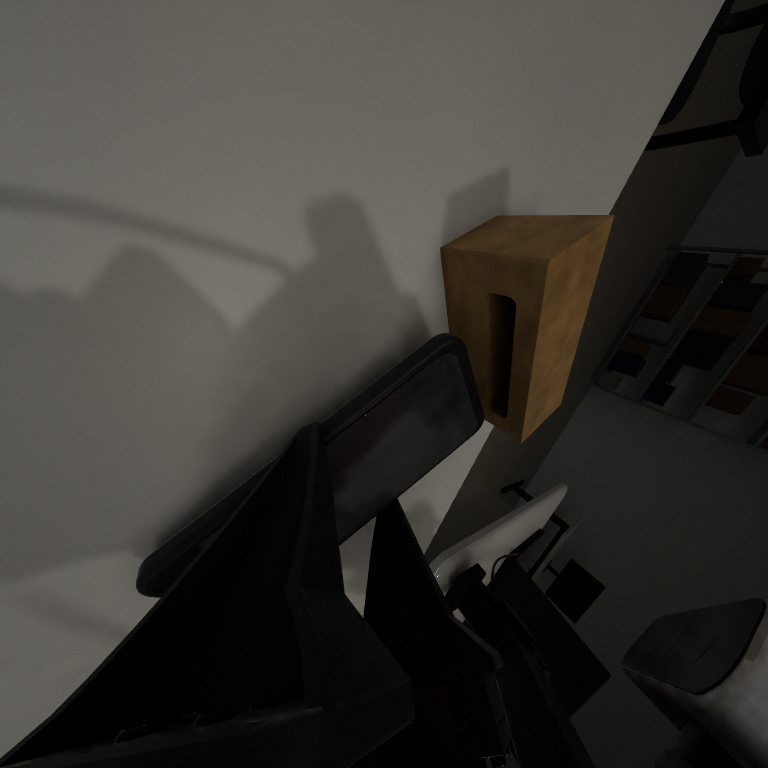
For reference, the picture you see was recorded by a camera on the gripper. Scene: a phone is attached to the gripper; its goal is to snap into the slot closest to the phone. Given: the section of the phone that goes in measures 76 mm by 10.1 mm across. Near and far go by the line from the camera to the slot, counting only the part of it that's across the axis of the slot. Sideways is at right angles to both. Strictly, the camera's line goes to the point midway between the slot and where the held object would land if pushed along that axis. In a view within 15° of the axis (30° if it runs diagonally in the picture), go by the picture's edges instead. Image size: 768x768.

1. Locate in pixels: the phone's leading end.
[472, 381]

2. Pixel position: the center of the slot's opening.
[497, 365]

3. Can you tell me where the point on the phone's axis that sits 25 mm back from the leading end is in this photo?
[435, 410]

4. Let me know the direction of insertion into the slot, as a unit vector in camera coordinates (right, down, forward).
[0.78, -0.55, 0.30]

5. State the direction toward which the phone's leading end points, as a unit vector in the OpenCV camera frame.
[0.79, -0.61, 0.09]

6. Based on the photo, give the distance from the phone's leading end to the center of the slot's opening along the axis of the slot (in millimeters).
17.7

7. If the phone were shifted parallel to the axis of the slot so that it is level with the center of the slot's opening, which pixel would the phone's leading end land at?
[494, 362]

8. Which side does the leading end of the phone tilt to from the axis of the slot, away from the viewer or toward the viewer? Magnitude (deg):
12.2 degrees toward

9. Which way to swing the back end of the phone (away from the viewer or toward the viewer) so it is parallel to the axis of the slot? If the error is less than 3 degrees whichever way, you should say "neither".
toward
